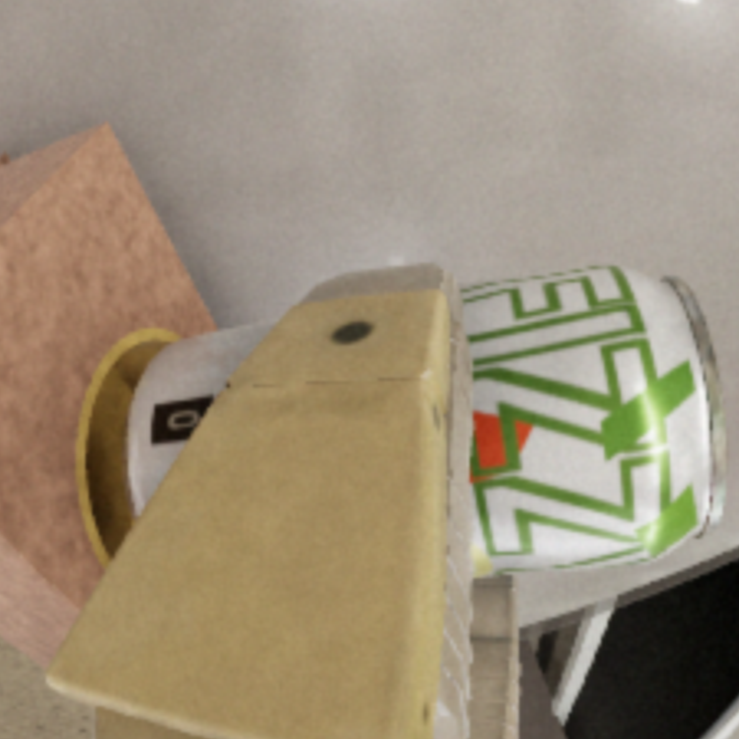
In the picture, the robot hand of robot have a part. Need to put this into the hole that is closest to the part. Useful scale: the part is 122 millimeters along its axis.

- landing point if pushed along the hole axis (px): (164, 469)
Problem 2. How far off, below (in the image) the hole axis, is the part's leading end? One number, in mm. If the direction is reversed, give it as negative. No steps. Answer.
0.0
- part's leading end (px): (176, 468)
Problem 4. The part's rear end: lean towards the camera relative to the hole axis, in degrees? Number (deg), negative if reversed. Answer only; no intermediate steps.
-1
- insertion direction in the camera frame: [-0.91, 0.15, 0.38]
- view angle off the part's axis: 58°
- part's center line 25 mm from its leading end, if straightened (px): (265, 463)
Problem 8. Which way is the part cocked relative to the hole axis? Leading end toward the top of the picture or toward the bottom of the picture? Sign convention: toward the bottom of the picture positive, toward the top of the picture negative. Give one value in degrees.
+1
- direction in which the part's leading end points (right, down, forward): [-0.92, 0.17, 0.36]
